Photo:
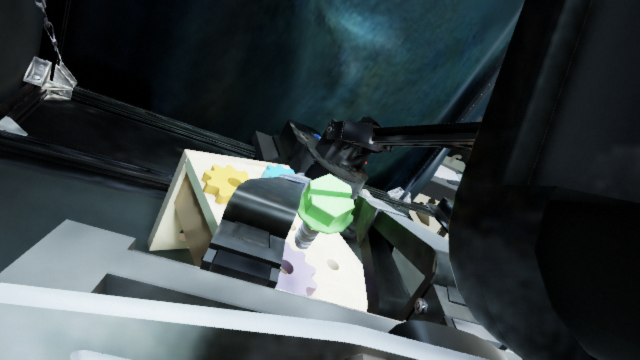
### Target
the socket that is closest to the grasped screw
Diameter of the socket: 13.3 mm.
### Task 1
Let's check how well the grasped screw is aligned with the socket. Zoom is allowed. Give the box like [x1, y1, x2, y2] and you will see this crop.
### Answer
[220, 170, 350, 300]
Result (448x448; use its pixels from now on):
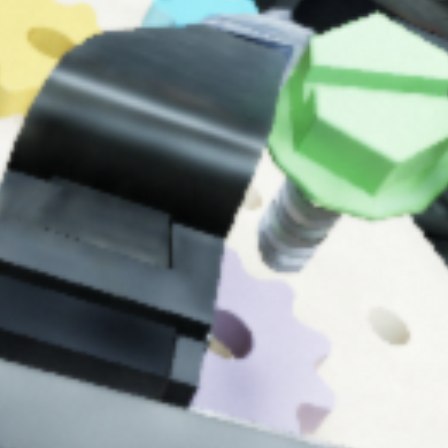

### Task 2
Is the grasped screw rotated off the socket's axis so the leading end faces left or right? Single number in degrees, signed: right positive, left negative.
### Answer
0

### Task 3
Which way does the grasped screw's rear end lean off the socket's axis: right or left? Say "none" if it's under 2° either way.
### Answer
none

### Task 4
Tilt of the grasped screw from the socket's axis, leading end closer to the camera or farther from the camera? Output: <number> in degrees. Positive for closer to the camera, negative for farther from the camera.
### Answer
-26

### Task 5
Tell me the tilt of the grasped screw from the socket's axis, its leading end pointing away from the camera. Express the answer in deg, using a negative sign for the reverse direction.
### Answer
26
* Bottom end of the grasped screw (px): [283, 248]
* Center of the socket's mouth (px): [224, 332]
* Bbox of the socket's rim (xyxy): [195, 307, 253, 359]
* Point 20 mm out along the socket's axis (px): [269, 265]
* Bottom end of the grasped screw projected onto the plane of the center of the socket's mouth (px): [225, 334]
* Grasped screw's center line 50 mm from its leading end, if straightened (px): [415, 52]
